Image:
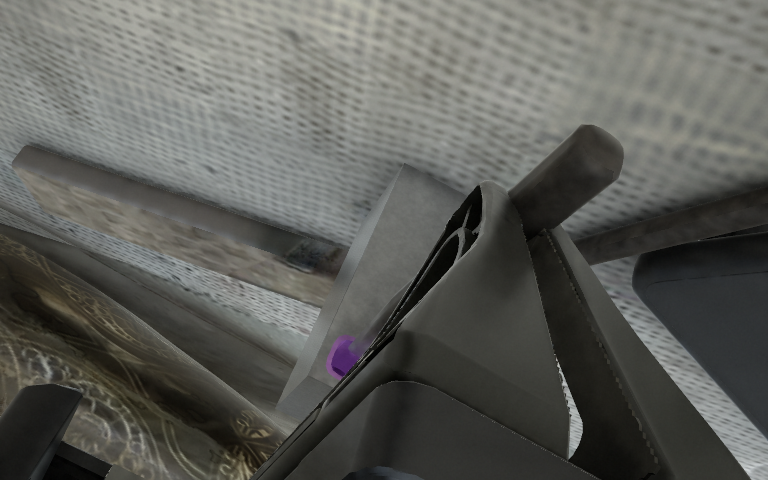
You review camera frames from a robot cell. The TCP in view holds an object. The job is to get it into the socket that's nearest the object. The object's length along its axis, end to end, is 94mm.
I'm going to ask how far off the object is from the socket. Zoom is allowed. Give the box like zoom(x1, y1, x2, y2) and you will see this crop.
zoom(320, 320, 420, 420)
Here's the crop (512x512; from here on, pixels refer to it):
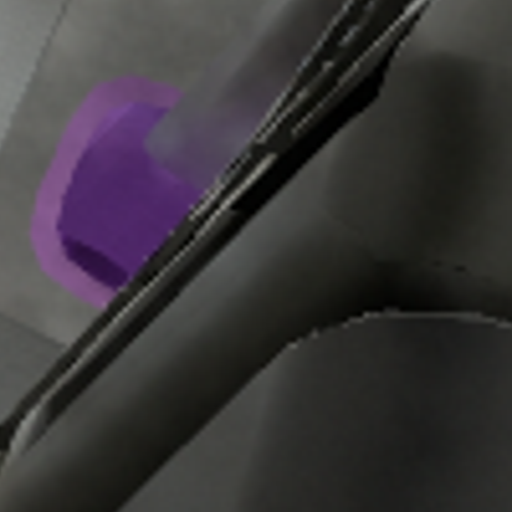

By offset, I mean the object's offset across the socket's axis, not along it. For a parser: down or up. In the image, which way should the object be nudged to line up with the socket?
down

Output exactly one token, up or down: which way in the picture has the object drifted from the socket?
up
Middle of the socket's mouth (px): [164, 209]
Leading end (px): [205, 170]
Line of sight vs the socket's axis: 20.5°
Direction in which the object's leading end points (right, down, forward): [-0.43, 0.46, 0.78]
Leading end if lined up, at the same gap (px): [178, 196]
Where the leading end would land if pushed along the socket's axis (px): [190, 182]
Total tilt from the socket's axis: 10.2°
